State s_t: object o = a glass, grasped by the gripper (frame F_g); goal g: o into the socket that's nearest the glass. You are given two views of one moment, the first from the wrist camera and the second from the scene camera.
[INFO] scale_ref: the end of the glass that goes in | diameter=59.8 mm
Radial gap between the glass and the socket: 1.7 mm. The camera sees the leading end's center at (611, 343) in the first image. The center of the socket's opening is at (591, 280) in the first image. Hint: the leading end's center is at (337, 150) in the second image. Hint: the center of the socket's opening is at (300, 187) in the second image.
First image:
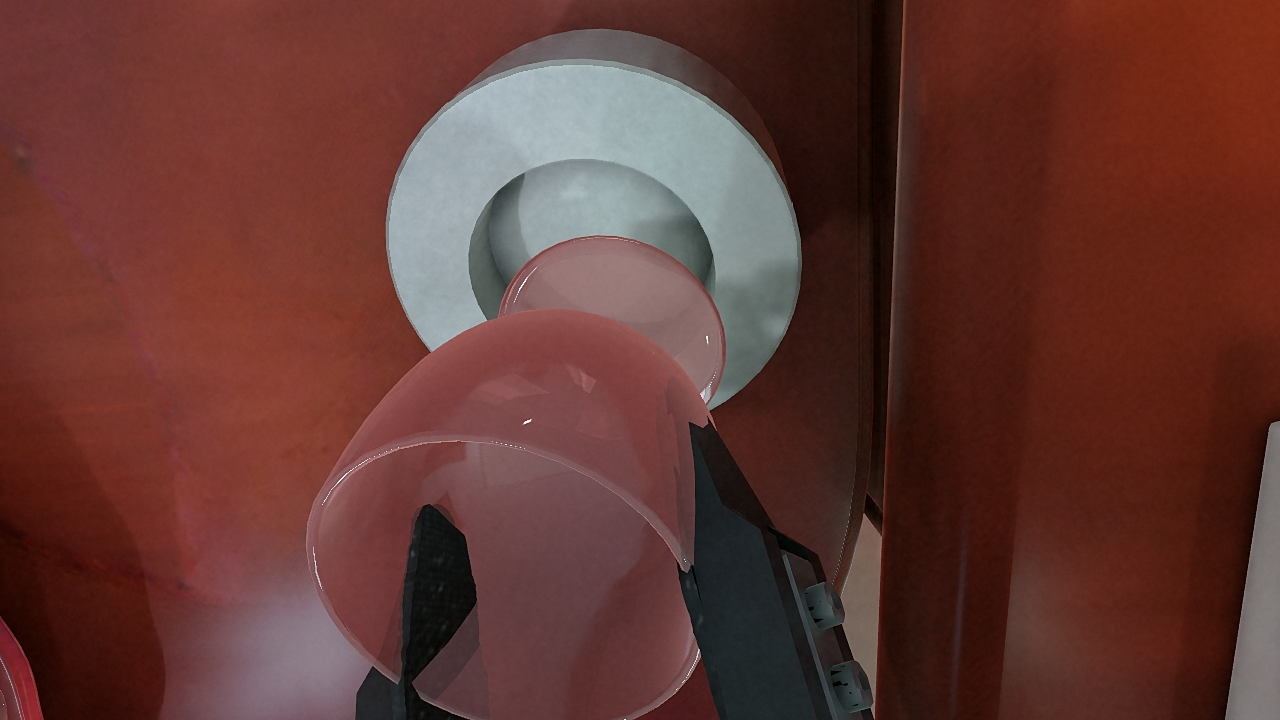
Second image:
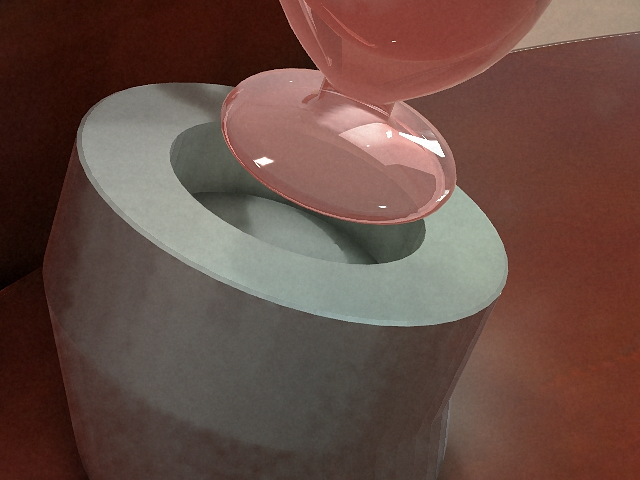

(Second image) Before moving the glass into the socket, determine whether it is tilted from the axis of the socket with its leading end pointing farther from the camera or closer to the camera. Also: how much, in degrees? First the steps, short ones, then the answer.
Leading end at (337, 150)
30 mm back along its center line: (375, 46)
If it were straight, that would be at (379, 39)
The difference has a component of 6.1 px closer to the camera
At about 1.32 px/mm, that's 6.1 / 1.32 = 4.6 mm
Its back end leans asin(4.6 / 30) = 9° that way, so its leading end points farther from the camera
Answer: 9° farther
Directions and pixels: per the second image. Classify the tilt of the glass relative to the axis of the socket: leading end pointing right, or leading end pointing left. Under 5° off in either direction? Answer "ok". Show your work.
Leading end at (337, 150)
30 mm back along its center line: (375, 46)
If it were straight, that would be at (379, 39)
The difference has a component of 2.2 px left
At about 4.31 px/mm, that's 2.2 / 4.31 = 0.5 mm
Its back end leans asin(0.5 / 30) = 1° that way, so its leading end points right
Answer: ok
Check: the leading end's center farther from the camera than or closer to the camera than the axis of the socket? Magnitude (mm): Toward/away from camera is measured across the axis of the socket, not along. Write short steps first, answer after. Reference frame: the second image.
The second image: leading end at (337, 150), socket at (300, 187)
The first image: leading end at (611, 343), socket at (591, 280)
Let g be the gap along the axis, d the offset away from the second image's camera, and s the offset to the right in the second image
s ≈ 5.3 mm
In the second image it looks 11.7 mm out along the axis: 0.9 g + 0.43 d = 11.7
In the first image it looks 9.3 mm across the axis (right is positive): 0.81 d - 0.59 s = 9.3
Solving: g = 5.7 mm, d = 15.3 mm
Answer: 15.3 mm farther
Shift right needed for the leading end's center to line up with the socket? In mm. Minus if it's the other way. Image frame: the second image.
-5.3
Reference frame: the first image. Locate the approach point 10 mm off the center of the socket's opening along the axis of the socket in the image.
(585, 300)
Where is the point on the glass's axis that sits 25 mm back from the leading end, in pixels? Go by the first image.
(590, 391)
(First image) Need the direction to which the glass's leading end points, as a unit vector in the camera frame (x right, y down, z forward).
[0.15, -0.46, 0.87]
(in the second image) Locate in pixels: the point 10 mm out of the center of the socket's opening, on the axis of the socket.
(313, 150)
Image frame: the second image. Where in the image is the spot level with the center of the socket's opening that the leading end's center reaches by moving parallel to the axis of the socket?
(329, 170)
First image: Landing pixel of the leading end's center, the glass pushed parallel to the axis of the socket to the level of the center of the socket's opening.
(613, 331)
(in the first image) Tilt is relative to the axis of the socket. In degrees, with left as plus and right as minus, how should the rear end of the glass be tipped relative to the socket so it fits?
-6°
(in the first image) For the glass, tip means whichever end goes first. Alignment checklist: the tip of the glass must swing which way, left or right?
left
